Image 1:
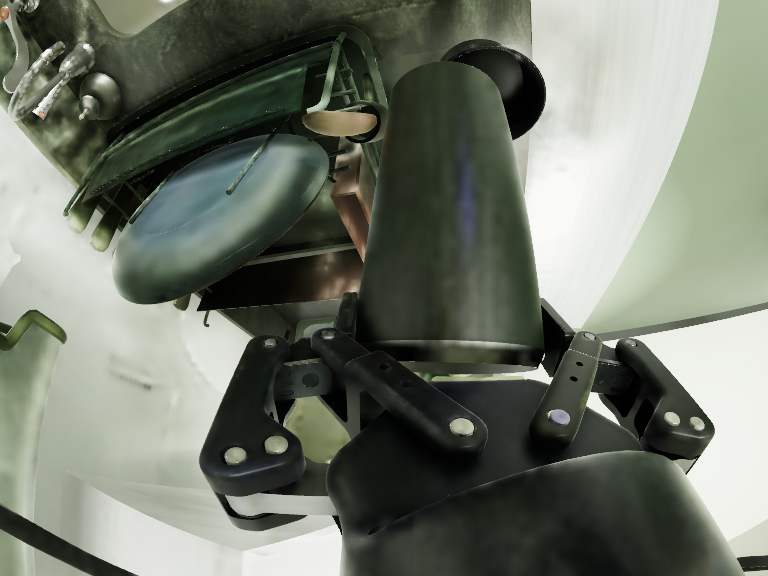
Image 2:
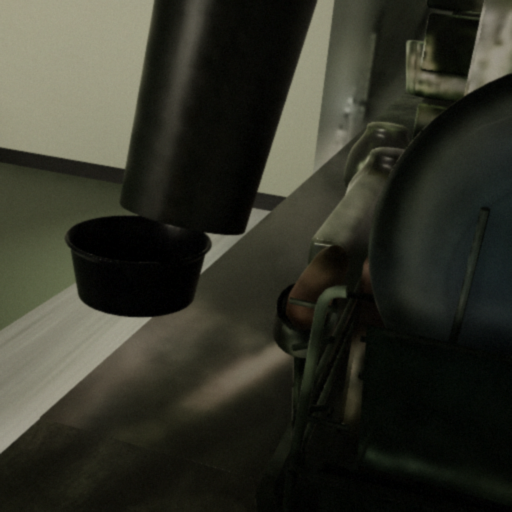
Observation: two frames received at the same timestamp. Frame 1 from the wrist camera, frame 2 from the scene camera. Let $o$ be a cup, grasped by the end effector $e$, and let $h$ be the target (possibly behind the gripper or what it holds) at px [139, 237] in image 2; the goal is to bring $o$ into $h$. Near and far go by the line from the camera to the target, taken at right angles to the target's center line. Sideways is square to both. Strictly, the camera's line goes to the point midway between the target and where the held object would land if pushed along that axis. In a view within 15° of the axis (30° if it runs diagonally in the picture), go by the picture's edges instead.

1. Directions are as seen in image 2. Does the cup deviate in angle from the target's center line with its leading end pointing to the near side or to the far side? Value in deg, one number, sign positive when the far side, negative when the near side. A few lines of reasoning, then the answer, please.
If it were straight, the cup would be seen about 72° from end-on
It's seen about 81° from end-on
Its tail end leans 81 - 72 = 9° to the far side, so its leading end points to the near side
Final answer: -9

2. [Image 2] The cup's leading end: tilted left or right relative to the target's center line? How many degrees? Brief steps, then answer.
Leading end at [182, 217]
50 mm back along its center line: [203, 128]
If it were straight, that would be at [187, 127]
The difference has a component of 16.0 px right
At about 1.88 px/mm, that's 16.0 / 1.88 = 8.5 mm
Its tail end leans asin(8.5 / 50) = 10° that way, so its leading end points left
Final answer: left, 10 degrees

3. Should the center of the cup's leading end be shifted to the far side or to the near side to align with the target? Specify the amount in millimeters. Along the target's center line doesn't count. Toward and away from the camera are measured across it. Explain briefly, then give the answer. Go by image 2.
Image 2: leading end at [182, 217], target at [139, 237]
Image 1: leading end at [445, 104], target at [488, 100]
Let g be the gap along the axis, d the offset away from image 2's camera, and s the offset to the right in image 2
s ≈ 23.9 mm
In image 2 it looks 12.2 mm out along the axis: 0.94 g + 0.34 d - 0.01 s = 12.2
In image 1 it looks -7.4 mm out along the axis: 0.52 g + 0.85 d + 0.1 s = -7.4
Solving: g = 22.3 mm, d = -25.2 mm
Final answer: far side, 25.2 mm
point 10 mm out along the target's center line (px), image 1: [491, 107]
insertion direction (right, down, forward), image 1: [0.02, -0.86, 0.50]
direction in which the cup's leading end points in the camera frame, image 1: [0.06, -0.95, 0.30]
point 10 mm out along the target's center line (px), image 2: [140, 221]
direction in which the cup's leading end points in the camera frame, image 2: [-0.24, 0.95, 0.18]
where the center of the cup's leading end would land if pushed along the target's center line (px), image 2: [180, 254]
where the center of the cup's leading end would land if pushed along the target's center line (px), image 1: [442, 89]
